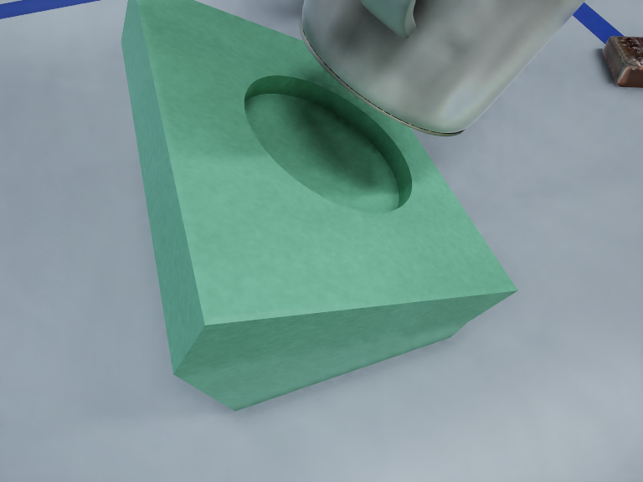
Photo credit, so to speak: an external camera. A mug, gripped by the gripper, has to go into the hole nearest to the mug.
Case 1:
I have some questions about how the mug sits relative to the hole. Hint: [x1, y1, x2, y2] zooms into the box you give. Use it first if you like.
[140, 0, 540, 400]
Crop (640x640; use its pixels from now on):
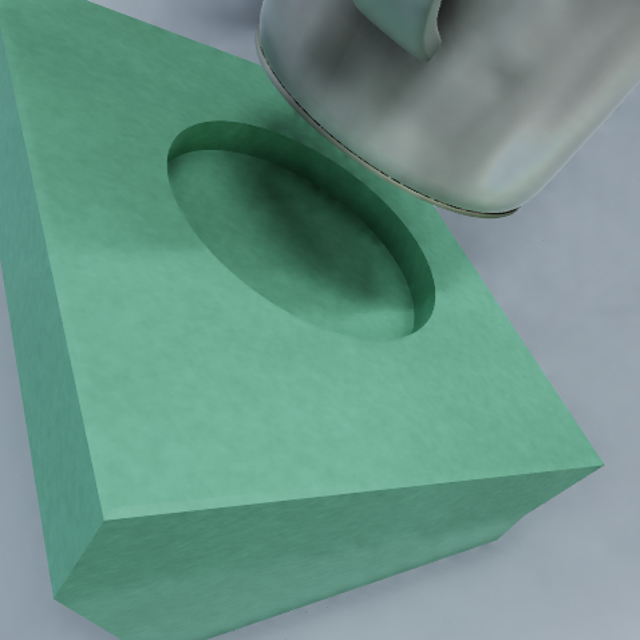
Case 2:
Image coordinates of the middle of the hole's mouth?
[312, 222]
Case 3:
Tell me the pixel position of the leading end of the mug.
[395, 114]
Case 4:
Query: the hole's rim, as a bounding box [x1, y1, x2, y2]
[166, 121, 435, 339]
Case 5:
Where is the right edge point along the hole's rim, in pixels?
[435, 309]
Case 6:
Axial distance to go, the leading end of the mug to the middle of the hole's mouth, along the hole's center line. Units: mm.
33.7 mm
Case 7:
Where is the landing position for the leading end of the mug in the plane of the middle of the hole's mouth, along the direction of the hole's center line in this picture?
[324, 219]
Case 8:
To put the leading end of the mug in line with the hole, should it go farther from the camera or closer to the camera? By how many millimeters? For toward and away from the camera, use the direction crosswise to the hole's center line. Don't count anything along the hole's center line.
closer, 5.1 mm
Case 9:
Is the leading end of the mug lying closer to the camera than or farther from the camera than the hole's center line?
farther
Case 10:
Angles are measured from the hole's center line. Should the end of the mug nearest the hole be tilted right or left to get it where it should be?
left
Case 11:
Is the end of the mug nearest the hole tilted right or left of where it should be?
right
